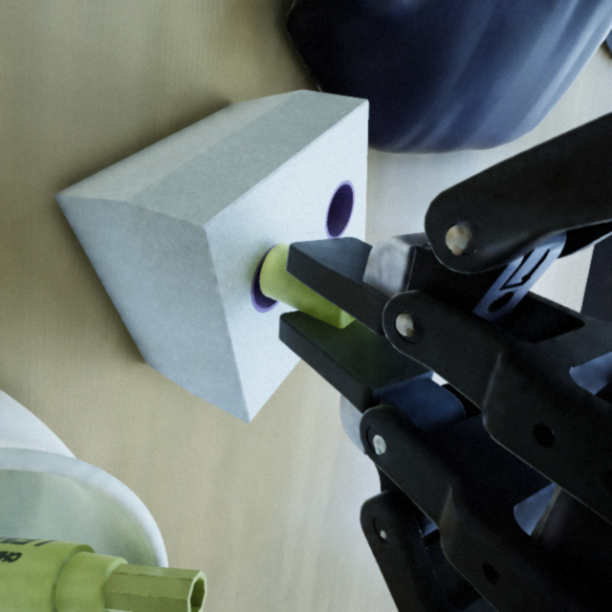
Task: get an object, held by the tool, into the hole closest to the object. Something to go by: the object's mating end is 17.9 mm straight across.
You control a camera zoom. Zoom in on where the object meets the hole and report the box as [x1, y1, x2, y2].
[190, 180, 370, 360]
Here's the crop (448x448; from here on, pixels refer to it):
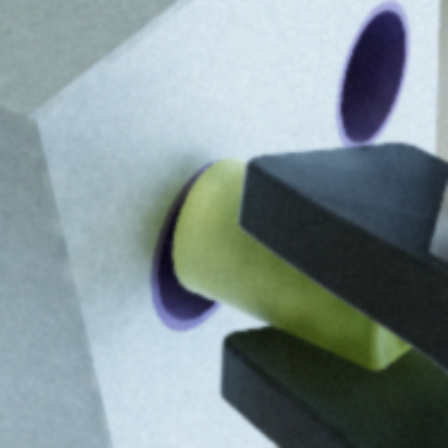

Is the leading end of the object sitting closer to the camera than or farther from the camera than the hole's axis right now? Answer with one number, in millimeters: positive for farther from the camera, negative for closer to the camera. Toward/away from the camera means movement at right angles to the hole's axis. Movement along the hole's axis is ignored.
-5.8

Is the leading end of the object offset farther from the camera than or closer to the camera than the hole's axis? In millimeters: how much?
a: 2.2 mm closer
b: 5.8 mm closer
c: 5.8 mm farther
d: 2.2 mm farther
b

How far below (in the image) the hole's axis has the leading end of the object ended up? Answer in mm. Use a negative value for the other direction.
-2.7

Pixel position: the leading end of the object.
x=214, y=224

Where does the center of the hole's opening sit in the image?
x=205, y=246

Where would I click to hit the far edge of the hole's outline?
x=240, y=257

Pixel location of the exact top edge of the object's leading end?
x=237, y=158

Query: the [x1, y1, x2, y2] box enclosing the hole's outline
[158, 169, 249, 320]

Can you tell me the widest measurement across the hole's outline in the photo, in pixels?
158 px

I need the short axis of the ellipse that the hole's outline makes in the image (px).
79 px

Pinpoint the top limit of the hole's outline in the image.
x=231, y=171

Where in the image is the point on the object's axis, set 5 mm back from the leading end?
x=250, y=237

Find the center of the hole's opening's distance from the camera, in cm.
14.6 cm

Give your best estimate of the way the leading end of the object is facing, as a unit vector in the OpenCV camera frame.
[-0.84, -0.33, 0.43]

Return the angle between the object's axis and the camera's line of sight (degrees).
60 degrees

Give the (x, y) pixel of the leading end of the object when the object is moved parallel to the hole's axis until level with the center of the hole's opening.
x=189, y=216
